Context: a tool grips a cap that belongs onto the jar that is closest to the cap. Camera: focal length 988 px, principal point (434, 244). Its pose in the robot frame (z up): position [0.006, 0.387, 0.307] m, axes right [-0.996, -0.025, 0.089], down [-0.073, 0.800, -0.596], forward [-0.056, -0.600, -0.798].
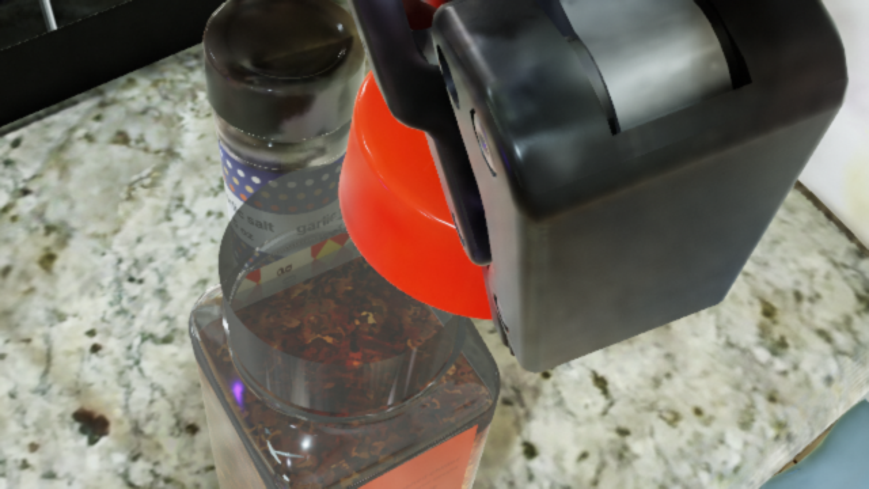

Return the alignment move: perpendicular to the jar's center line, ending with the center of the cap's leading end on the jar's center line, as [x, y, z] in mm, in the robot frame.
[25.5, 5.9, 0.0]

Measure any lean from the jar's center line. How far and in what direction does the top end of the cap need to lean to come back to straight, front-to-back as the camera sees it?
3° toward the camera

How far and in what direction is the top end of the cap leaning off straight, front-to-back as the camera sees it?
3° away from the camera

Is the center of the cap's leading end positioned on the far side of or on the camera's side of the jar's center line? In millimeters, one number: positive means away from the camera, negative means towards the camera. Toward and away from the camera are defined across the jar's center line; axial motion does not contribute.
7.2

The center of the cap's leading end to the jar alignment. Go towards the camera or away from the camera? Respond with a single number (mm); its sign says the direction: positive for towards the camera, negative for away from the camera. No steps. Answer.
7.2

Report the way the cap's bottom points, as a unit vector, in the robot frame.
[0.12, 0.05, -0.99]

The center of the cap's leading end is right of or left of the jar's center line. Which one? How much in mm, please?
right, 25.1 mm

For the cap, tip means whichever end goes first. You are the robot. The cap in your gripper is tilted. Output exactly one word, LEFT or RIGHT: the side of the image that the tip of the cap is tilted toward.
LEFT

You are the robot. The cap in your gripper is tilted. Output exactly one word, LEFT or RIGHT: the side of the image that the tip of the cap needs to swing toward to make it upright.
RIGHT

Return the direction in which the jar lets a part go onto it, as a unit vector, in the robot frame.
[0.00, 0.00, -1.00]

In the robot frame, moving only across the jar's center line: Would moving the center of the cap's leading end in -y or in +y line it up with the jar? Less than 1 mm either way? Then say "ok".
+y

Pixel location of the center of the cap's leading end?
(478, 207)

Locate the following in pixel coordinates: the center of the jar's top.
(345, 256)

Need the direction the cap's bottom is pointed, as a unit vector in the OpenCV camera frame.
[-0.21, 0.62, 0.75]

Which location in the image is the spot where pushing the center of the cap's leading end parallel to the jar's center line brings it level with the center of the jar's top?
(471, 241)
